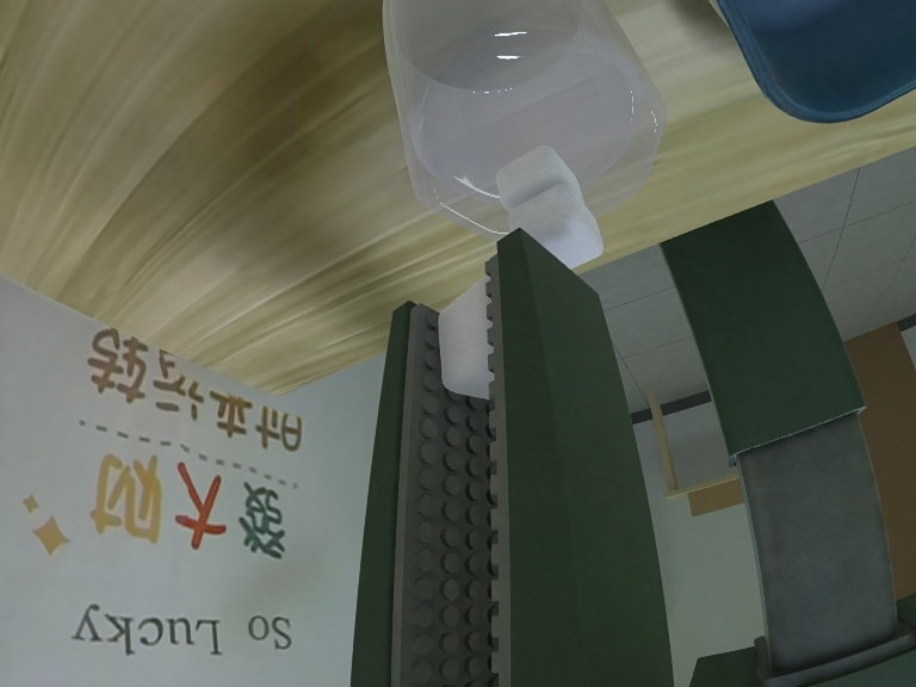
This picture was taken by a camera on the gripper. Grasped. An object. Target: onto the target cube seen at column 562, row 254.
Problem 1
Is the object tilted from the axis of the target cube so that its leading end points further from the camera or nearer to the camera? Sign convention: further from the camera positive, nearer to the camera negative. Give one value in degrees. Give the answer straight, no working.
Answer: 0

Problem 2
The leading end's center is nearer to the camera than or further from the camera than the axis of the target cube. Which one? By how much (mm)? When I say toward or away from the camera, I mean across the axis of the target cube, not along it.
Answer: 11.6 mm nearer

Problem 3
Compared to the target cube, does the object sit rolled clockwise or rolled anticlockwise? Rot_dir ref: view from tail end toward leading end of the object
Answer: anticlockwise

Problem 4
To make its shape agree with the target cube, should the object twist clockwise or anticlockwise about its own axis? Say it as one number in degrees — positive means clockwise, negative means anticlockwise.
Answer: 17
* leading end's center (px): [486, 299]
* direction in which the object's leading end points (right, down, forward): [-0.08, -0.89, 0.45]
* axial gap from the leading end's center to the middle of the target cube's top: 14.4 mm
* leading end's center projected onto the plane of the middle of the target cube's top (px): [476, 237]
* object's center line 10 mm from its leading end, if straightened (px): [493, 349]
